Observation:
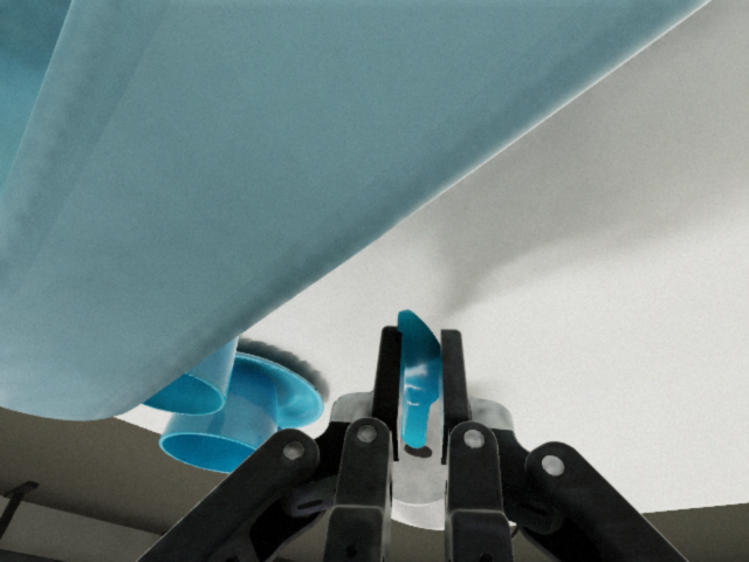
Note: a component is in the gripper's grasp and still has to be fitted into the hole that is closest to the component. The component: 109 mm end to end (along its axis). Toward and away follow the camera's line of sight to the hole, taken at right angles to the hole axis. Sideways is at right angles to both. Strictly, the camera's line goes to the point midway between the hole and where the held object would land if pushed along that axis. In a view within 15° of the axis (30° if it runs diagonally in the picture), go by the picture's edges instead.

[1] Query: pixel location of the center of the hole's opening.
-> [418, 450]
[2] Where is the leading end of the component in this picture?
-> [413, 445]
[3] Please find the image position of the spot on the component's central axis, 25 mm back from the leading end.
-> [414, 424]
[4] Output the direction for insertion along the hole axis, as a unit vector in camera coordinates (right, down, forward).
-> [0.23, 0.63, 0.74]
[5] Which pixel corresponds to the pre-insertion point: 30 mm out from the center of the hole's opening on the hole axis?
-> [407, 426]
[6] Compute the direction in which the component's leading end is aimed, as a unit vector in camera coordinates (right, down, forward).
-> [0.04, 0.63, 0.78]
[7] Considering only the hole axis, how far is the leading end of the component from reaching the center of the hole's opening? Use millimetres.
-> 14.8 mm
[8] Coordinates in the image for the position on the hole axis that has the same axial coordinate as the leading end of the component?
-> [412, 439]
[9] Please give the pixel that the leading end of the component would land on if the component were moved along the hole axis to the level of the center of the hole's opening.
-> [418, 456]
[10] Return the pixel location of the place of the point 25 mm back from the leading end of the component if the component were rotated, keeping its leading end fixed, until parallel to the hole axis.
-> [403, 424]
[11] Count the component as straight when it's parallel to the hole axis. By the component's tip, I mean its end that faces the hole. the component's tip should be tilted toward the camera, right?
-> yes
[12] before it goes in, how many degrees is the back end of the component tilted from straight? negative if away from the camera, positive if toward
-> +5°
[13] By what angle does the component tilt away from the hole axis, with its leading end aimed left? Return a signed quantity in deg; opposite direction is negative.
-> 10
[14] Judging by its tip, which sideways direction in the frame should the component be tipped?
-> Right
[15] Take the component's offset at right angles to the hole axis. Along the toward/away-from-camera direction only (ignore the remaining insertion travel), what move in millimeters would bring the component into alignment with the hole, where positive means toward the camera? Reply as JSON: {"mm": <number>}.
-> {"mm": -3.0}
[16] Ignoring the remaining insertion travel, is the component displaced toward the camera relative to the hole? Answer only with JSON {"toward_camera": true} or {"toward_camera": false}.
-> {"toward_camera": true}
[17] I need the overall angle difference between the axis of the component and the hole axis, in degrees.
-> 11
